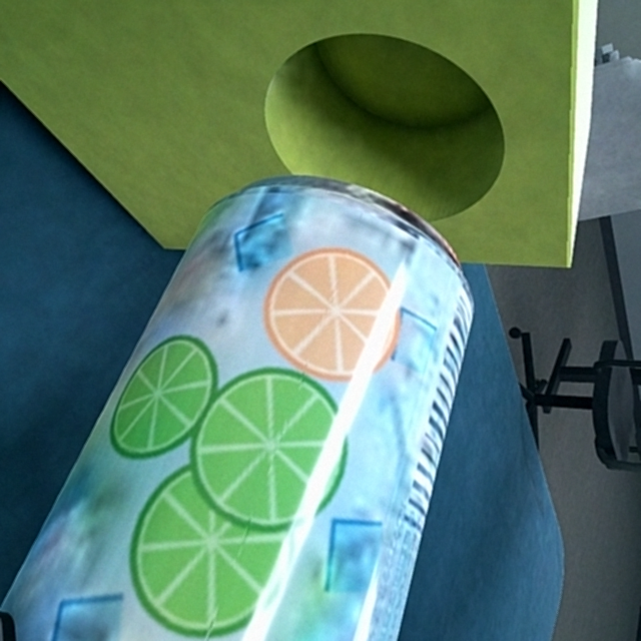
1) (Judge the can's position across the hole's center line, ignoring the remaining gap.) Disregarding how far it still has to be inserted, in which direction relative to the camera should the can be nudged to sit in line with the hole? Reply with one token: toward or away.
away

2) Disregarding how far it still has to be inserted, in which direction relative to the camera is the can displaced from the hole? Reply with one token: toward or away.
toward
